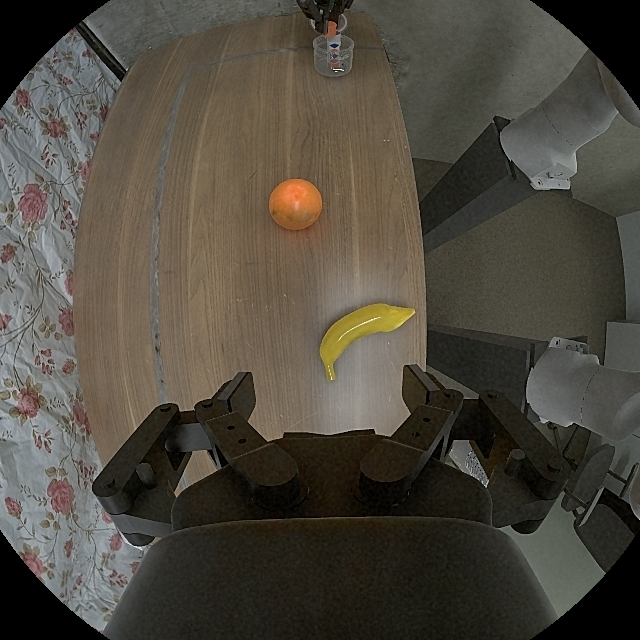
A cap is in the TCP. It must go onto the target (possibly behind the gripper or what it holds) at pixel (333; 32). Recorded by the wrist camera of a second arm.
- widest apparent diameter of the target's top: 13 px
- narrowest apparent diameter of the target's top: 5 px
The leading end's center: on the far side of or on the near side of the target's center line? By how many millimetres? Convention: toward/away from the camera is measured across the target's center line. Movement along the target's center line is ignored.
Unclear from this view: somewhere between 24 mm to the near side and 5 mm to the near side. A closer look or another angle would help.
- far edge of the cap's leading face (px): (328, 30)
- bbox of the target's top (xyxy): [327, 30, 340, 35]
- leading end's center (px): (328, 33)
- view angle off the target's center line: 60°
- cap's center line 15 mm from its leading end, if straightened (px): (328, 27)
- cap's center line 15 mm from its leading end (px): (328, 27)
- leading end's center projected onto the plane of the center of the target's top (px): (328, 35)
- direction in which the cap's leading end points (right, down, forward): [-0.02, -0.10, 0.99]
